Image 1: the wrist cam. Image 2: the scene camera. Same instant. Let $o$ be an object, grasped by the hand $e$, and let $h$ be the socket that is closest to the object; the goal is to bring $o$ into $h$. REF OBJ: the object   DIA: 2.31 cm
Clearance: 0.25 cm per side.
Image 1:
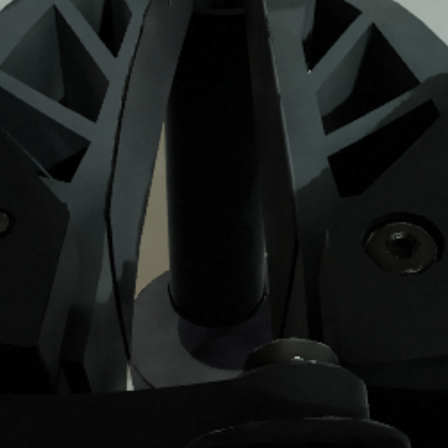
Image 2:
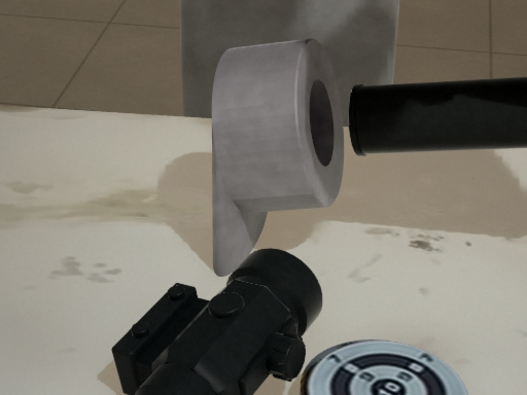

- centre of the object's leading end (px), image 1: (216, 294)
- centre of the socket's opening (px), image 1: (235, 326)
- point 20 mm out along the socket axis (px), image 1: (235, 276)
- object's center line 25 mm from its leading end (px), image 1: (217, 221)
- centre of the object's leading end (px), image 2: (356, 120)
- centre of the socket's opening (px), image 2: (322, 122)
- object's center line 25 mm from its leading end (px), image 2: (433, 116)
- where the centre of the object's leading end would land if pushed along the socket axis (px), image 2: (326, 123)
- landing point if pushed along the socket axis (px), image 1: (217, 318)

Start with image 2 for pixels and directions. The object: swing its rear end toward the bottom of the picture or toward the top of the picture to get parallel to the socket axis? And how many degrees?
3 degrees up

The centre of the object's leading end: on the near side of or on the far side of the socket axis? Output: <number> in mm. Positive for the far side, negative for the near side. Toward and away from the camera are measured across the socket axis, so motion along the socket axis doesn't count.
5.1

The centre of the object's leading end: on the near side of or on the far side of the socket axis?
far side

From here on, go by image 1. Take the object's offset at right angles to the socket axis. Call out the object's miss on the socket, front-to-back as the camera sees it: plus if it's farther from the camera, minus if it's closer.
+2.7 mm

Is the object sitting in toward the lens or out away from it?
out

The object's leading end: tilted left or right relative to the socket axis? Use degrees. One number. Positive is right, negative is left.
-1
